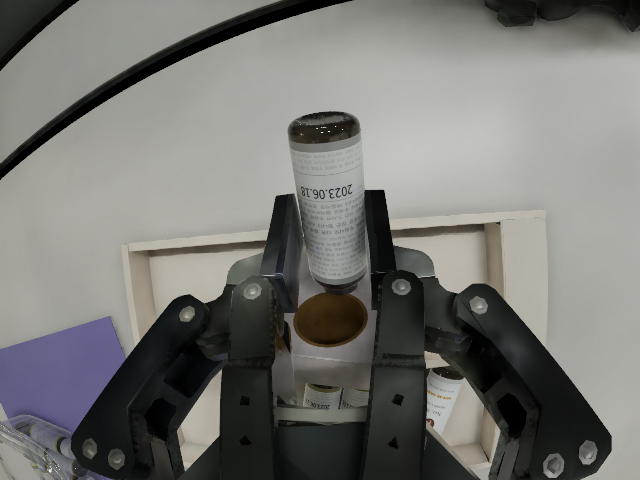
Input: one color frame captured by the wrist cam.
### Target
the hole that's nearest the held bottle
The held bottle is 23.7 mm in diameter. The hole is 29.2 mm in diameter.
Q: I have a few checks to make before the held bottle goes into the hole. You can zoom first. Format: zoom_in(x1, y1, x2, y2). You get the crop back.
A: zoom_in(190, 30, 560, 400)
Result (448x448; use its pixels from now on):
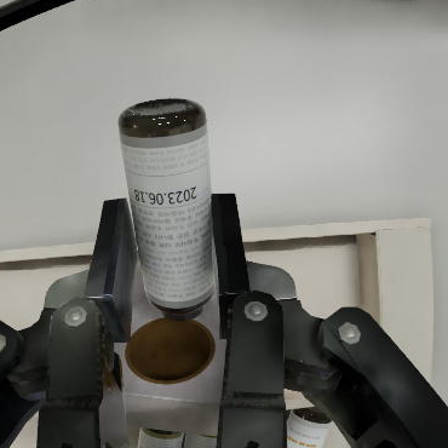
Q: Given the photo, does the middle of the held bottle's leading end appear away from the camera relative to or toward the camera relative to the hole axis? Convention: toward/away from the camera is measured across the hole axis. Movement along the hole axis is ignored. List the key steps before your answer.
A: Leading end at [182, 305], hole at [169, 348]
Gap along the axis ≈ 12.1 mm
Pushed straight in, it lands at [185, 329]
Its miss has a component of 16.4 px away from the camera
Scale that way ≈ 2.01 px/mm
Offset = 16.4 / 2.01 = 8.2 mm
=> away
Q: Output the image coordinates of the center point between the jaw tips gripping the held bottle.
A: [174, 219]
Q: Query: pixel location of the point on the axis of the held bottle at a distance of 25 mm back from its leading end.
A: [175, 245]
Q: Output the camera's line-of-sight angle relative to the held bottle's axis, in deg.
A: 48
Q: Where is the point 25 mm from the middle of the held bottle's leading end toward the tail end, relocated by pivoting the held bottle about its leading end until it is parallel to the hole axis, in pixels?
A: [174, 246]
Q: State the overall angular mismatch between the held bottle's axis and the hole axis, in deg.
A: 1
